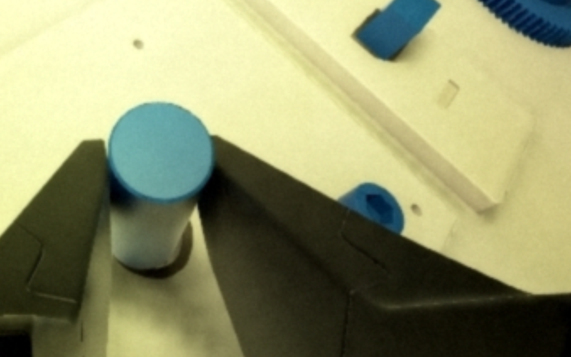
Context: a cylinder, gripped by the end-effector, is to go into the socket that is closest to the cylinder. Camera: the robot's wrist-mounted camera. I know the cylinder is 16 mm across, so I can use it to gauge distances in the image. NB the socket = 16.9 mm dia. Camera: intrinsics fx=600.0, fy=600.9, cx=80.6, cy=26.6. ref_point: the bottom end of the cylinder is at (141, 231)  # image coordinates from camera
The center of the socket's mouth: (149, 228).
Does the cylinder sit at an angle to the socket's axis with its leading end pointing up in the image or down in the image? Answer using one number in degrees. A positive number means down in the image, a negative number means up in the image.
-5.8
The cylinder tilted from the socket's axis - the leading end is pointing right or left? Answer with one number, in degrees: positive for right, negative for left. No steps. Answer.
18.3
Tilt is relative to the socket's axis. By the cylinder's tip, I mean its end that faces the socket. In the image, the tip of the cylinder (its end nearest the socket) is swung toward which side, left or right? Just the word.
right
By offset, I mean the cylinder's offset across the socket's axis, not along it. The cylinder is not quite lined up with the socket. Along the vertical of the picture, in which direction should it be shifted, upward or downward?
Upward
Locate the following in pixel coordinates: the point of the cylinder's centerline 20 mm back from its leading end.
(147, 204)
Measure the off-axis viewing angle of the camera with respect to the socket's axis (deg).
30.3
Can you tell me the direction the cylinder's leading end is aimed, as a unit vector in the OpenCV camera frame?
[0.02, 0.54, 0.84]
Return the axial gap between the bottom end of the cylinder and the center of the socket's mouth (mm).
3.6
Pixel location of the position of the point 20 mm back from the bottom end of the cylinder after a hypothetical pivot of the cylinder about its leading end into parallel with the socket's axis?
(179, 196)
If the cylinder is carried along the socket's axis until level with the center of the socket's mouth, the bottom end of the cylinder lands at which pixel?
(135, 236)
